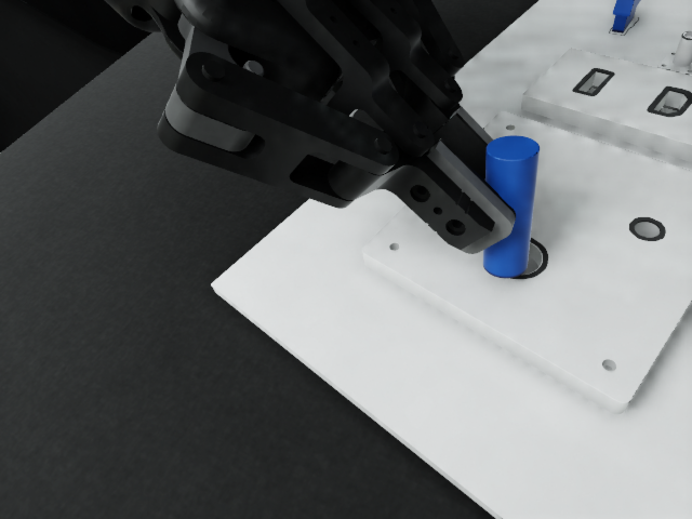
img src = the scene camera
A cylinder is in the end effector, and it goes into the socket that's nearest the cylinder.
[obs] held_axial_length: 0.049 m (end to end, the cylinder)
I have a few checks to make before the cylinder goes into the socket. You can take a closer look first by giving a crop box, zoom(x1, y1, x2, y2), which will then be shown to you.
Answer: zoom(340, 150, 610, 420)
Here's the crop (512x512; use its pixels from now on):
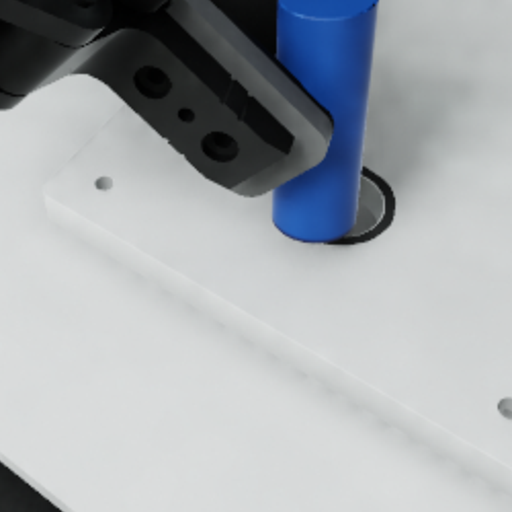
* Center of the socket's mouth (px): (339, 202)
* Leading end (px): (313, 217)
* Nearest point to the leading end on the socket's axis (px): (341, 192)

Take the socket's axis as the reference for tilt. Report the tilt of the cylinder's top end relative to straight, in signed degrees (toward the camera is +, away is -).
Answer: -10°

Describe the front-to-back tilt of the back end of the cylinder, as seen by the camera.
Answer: Leaning away from the camera

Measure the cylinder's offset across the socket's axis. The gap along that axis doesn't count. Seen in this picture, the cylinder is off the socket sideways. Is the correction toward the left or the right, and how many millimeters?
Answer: Toward the right, 4.6 mm
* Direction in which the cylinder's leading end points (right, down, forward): [0.15, 0.76, 0.64]
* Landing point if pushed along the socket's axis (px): (312, 228)
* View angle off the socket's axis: 39 deg
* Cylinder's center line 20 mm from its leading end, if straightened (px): (320, 149)

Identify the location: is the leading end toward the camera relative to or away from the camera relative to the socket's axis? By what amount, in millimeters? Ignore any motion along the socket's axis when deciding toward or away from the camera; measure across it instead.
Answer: 7.3 mm toward

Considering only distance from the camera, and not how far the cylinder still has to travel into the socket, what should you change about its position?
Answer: Move it farther from the camera
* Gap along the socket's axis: 3.4 mm
